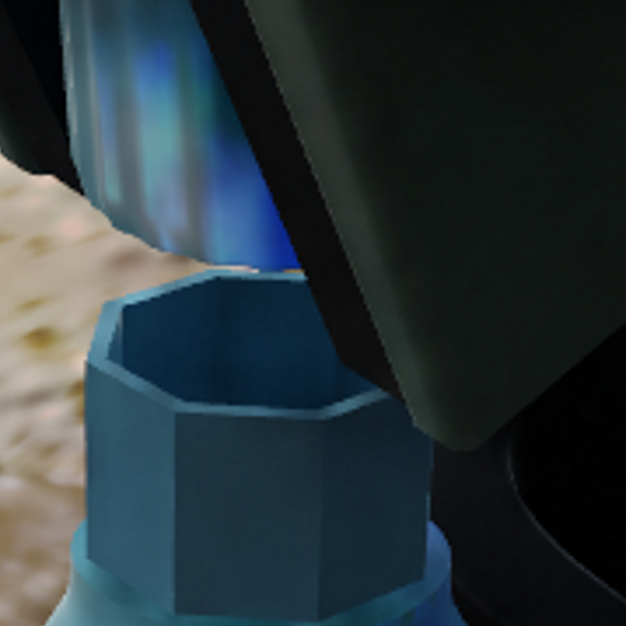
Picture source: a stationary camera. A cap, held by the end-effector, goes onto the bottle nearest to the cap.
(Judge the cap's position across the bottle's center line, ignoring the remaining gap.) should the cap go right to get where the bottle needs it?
no
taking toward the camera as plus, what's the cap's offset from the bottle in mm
+10.1 mm
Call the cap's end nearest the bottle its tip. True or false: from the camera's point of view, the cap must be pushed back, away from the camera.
True
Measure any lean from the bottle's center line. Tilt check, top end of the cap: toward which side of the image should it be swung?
Right
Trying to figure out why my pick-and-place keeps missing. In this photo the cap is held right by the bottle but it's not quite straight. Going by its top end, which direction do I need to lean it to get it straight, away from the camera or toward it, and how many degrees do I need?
Away from the camera, 7°
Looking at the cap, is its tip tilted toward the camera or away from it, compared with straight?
away
